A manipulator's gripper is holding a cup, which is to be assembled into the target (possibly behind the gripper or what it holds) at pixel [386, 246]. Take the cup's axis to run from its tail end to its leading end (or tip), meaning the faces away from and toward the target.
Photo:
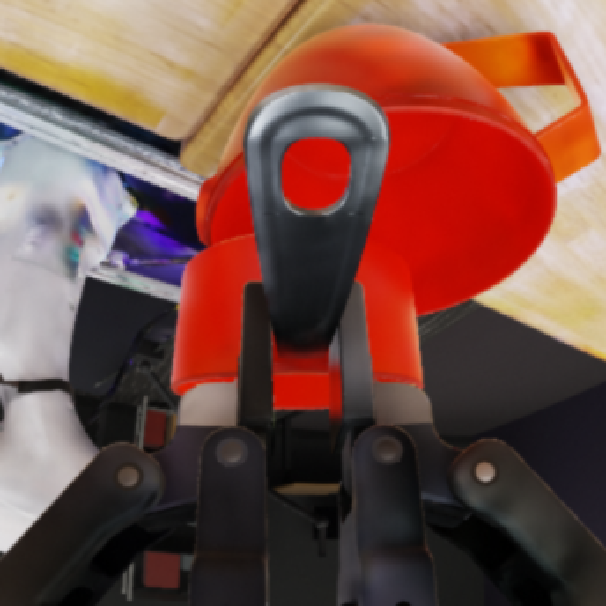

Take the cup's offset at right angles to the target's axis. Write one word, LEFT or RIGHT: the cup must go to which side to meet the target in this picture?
RIGHT
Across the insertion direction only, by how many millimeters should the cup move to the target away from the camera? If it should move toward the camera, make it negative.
-4 mm
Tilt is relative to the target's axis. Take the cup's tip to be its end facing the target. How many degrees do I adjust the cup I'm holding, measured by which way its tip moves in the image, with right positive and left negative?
-2°
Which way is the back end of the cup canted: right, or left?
It's canted left.
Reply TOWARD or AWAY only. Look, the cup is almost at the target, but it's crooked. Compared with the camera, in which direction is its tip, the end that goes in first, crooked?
TOWARD
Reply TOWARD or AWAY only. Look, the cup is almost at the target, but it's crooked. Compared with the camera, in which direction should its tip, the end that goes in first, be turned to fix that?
AWAY
